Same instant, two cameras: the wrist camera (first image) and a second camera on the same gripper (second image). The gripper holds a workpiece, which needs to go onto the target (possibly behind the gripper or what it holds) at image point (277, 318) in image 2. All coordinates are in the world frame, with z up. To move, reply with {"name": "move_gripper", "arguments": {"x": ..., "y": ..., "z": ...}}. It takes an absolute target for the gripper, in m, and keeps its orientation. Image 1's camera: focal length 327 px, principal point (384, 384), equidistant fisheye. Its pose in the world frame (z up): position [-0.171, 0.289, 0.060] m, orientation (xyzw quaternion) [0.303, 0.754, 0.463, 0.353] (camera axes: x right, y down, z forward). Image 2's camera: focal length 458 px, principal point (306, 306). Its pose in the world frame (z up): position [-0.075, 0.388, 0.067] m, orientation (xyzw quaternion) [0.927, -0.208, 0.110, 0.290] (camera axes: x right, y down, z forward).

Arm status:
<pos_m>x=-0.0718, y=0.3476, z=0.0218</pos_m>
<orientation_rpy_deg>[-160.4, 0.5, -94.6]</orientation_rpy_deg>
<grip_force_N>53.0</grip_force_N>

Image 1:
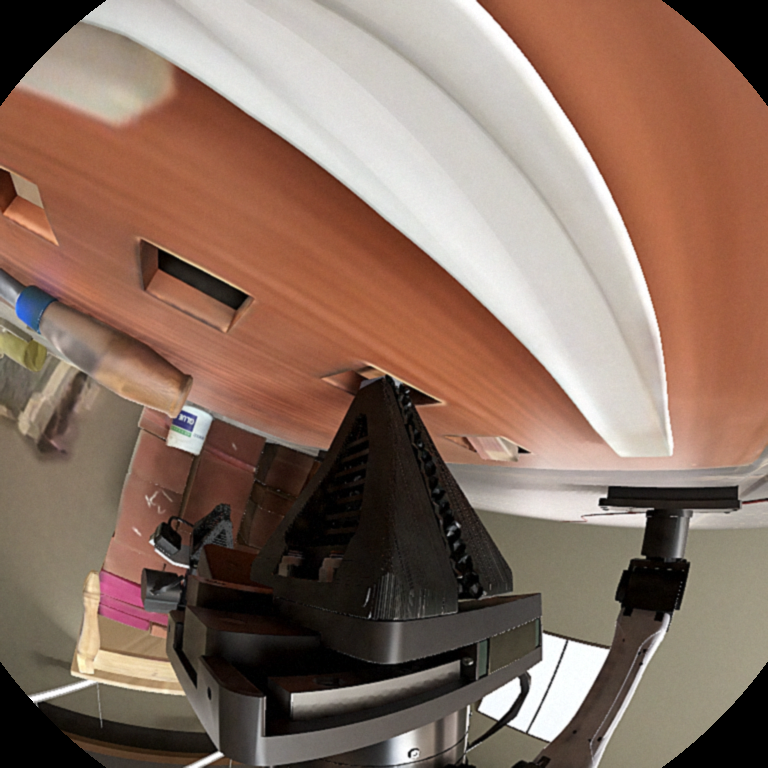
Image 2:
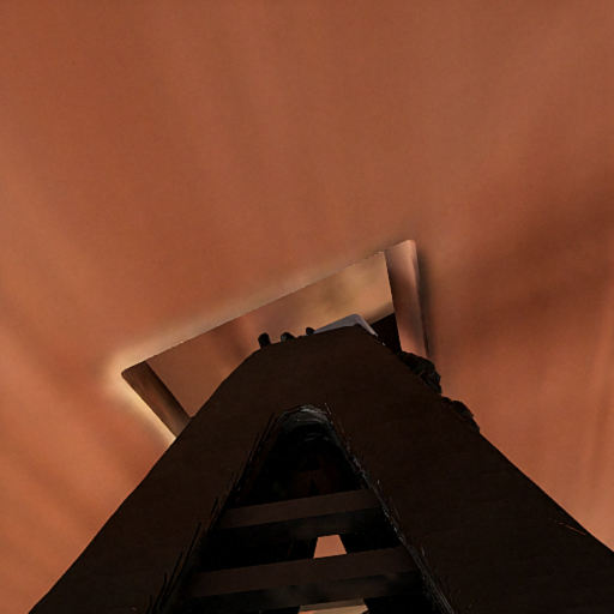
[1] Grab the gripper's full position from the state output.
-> x=-0.0718, y=0.3476, z=0.0218

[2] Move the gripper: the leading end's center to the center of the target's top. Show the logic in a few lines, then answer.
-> Now at x=-0.0718, y=0.3476, z=0.0218
Move by x=-0.0023, y=0.0042, z=-0.0037
x: -0.0718 - 0.0023 = -0.0741
y: 0.3476 + 0.0042 = 0.3518
z: 0.0218 - 0.0037 = 0.0181
Answer: {"name": "move_gripper", "arguments": {"x": -0.0741, "y": 0.3518, "z": 0.0181}}
